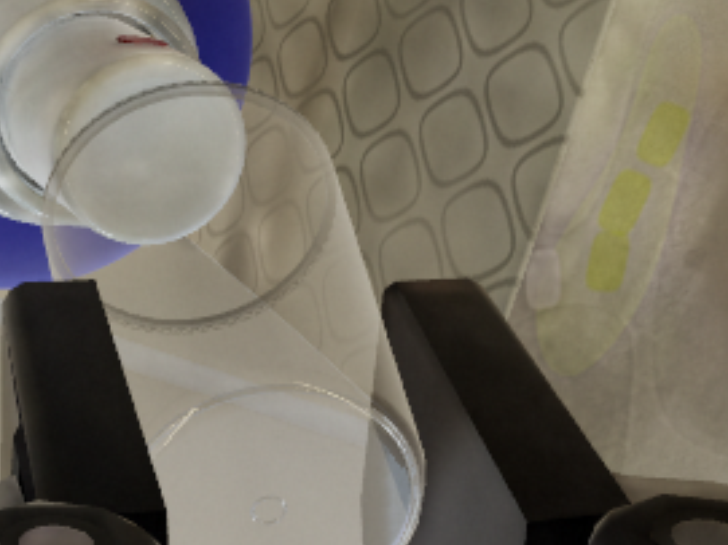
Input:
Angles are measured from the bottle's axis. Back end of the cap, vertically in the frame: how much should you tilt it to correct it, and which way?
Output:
20°, up
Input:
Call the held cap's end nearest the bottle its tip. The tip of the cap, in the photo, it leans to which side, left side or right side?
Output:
right
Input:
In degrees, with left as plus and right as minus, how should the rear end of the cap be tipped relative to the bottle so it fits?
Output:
-6°
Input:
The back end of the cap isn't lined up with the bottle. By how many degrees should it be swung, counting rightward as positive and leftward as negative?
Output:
+6°
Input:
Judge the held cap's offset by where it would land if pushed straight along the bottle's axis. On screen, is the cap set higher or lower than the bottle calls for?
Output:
lower
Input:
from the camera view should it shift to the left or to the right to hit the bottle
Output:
to the left
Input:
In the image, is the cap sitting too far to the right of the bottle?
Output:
Yes
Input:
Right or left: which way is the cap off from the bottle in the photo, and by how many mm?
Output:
Right, 0.8 mm
